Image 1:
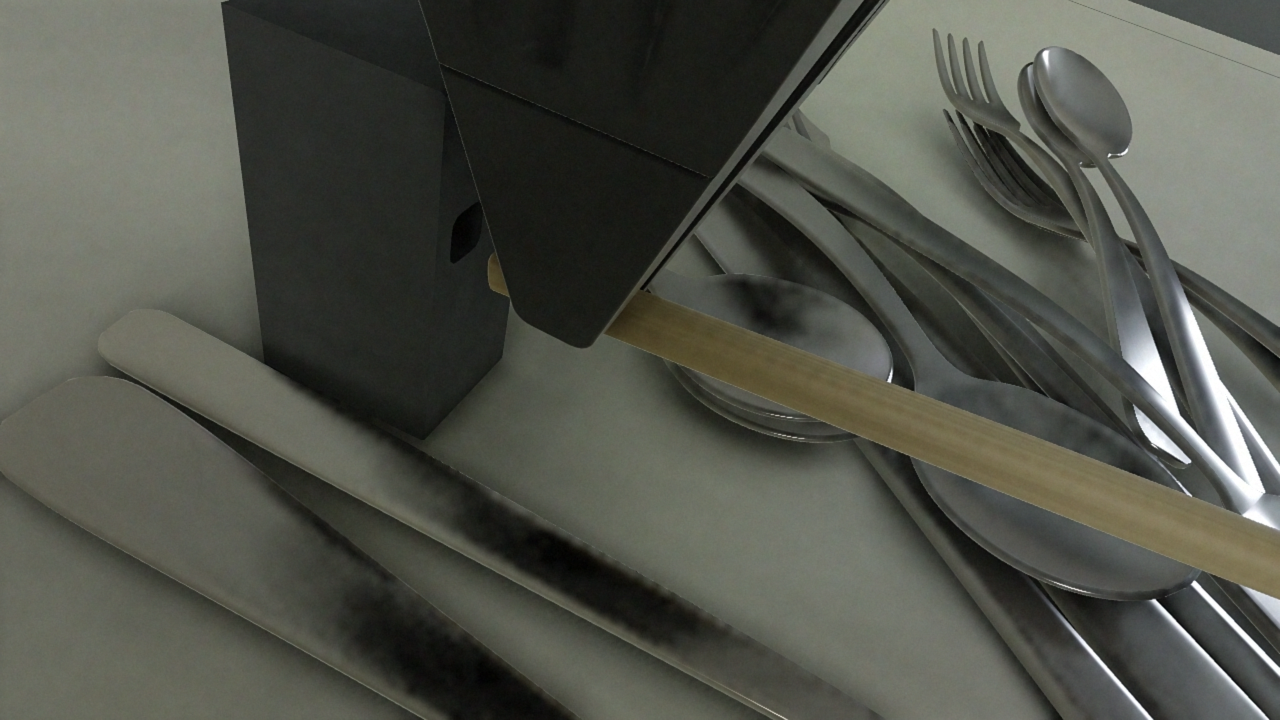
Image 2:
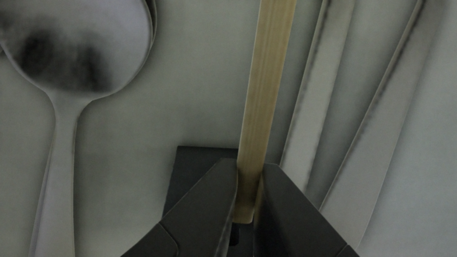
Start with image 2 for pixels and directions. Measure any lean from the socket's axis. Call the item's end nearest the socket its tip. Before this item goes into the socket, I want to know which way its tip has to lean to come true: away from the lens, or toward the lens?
Toward the lens
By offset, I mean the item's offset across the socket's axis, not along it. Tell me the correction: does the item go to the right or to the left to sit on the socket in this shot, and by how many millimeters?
To the left, 4 millimeters
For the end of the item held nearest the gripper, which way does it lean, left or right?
right
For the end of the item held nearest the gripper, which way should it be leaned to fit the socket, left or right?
left
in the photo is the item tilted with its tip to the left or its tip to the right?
left
